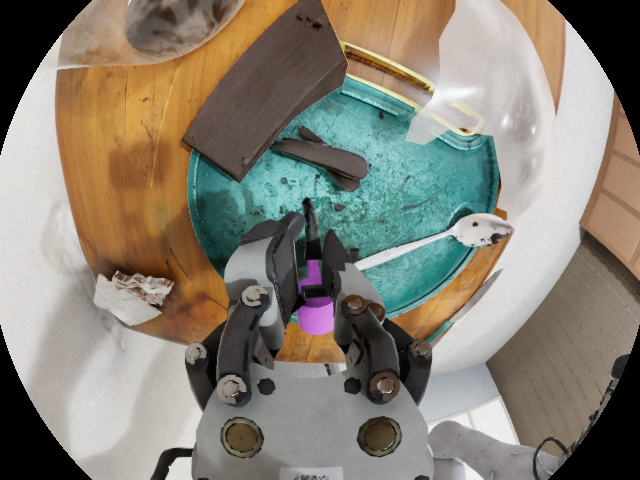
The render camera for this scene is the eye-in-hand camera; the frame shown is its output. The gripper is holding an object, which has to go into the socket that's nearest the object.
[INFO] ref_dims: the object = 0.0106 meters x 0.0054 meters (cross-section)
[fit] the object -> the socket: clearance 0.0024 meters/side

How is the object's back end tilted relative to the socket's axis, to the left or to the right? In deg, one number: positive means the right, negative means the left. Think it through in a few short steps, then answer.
Leading end at (313, 258)
30 mm back along its center line: (309, 215)
If it were straight, that would be at (310, 212)
The difference has a component of 1.1 px to the left
At about 1.93 px/mm, that's 1.1 / 1.93 = 0.6 mm
Its back end leans asin(0.6 / 30) = 1° that way, so its leading end points to the right
Final answer: -1

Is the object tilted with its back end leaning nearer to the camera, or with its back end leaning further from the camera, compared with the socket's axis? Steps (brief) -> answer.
Leading end at (313, 258)
30 mm back along its center line: (309, 215)
If it were straight, that would be at (310, 212)
The difference has a component of 2.6 px nearer to the camera
At about 0.84 px/mm, that's 2.6 / 0.84 = 3.1 mm
Its back end leans asin(3.1 / 30) = 6° that way, so its leading end points further from the camera
Final answer: nearer
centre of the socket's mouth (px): (315, 291)
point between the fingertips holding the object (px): (312, 241)
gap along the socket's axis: 27.7 mm
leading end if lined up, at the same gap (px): (313, 258)
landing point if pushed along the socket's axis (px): (315, 290)
